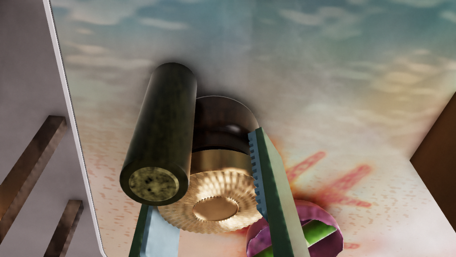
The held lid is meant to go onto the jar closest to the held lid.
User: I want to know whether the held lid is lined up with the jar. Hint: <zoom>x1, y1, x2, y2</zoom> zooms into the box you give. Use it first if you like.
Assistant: <zoom>130, 107, 280, 257</zoom>
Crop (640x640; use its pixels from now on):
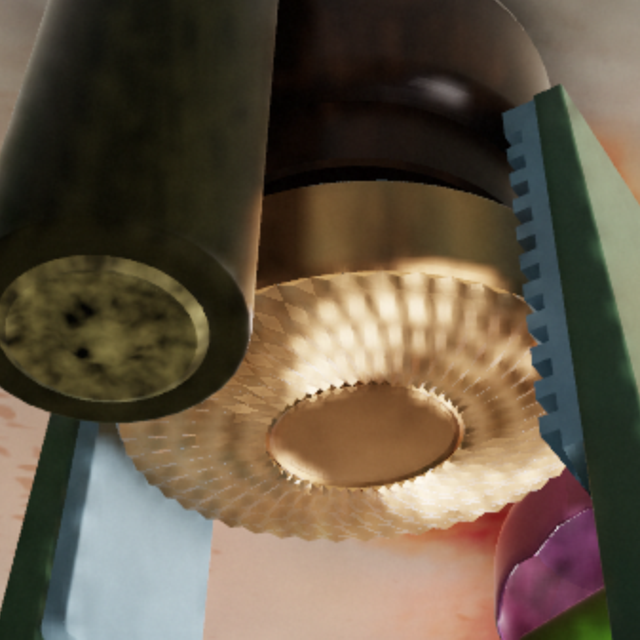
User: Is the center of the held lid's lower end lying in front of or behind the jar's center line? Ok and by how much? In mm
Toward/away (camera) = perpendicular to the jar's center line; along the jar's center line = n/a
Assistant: 0 mm
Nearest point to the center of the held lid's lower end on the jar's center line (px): (358, 335)
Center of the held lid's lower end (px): (359, 334)
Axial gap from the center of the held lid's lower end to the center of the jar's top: 5 mm
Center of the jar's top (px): (358, 306)
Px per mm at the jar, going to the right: 8.3
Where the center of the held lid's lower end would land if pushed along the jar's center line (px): (359, 304)
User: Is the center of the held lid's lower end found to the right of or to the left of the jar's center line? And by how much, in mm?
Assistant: 0 mm
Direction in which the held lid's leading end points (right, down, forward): [-0.08, -0.70, 0.71]
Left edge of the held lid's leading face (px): (122, 345)
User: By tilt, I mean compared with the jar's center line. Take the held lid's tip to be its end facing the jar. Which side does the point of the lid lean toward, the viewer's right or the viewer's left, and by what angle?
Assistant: The viewer's left, 3°
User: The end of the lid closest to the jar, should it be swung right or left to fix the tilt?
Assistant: It should be swung right.
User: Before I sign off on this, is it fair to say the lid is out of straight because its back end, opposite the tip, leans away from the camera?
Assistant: Yes
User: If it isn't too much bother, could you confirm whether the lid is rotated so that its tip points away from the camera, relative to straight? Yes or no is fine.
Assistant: No
